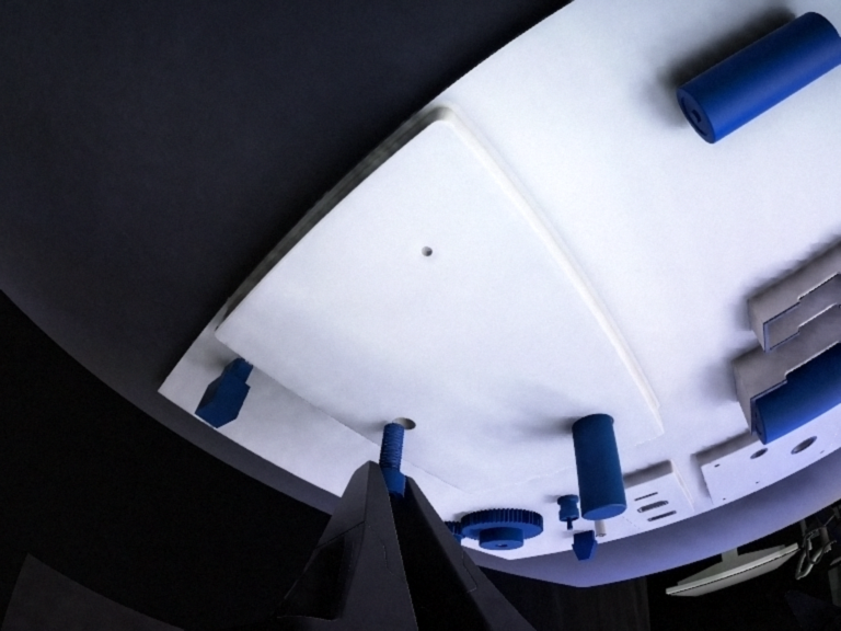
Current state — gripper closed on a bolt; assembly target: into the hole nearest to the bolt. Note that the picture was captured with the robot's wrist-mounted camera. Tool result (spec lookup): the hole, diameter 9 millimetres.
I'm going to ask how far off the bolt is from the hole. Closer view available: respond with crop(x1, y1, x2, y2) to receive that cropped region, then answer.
crop(350, 390, 470, 510)
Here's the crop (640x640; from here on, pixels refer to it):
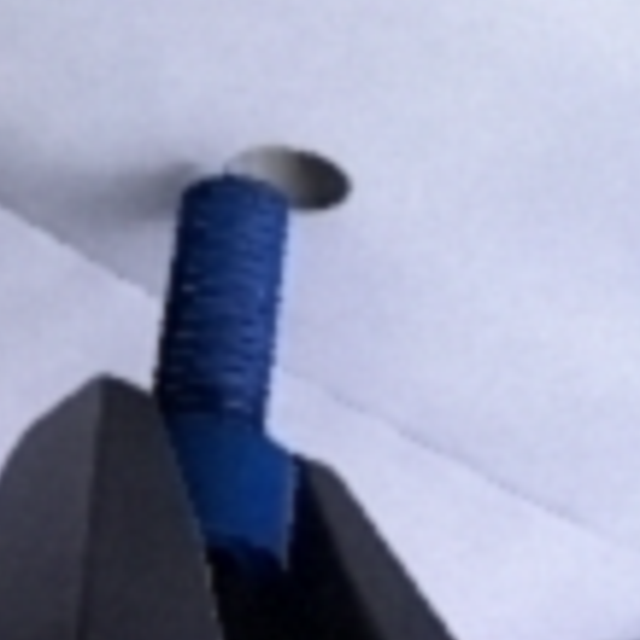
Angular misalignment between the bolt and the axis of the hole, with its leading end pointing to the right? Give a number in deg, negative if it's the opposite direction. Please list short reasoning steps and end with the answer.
Leading end at [235, 203]
20 mm back along its center line: [203, 448]
If it were straight, that would be at [192, 449]
The difference has a component of 10.7 px to the right
At about 14.88 px/mm, that's 10.7 / 14.88 = 0.7 mm
Its back end leans asin(0.7 / 20) = 2° that way, so its leading end points to the left
=> -2
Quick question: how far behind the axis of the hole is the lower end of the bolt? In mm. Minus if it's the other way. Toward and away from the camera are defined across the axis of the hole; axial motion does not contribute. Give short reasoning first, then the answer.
Leading end at [235, 203], hole at [286, 181]
Gap along the axis ≈ 0.7 mm
Pushed straight in, it lands at [237, 194]
Its miss has a component of 21.0 px away from the viewer
Scale that way ≈ 6.78 px/mm
Offset = 21.0 / 6.78 = 3.1 mm
=> 3.1
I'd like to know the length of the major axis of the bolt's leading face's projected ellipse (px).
111 px
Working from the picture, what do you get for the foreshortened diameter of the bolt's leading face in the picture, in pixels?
55 px
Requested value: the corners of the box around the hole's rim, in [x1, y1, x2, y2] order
[224, 148, 348, 213]
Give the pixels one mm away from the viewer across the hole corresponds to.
6.9
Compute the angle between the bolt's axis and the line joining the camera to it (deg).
59°
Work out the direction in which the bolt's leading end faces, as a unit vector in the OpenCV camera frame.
[0.07, -0.67, 0.74]
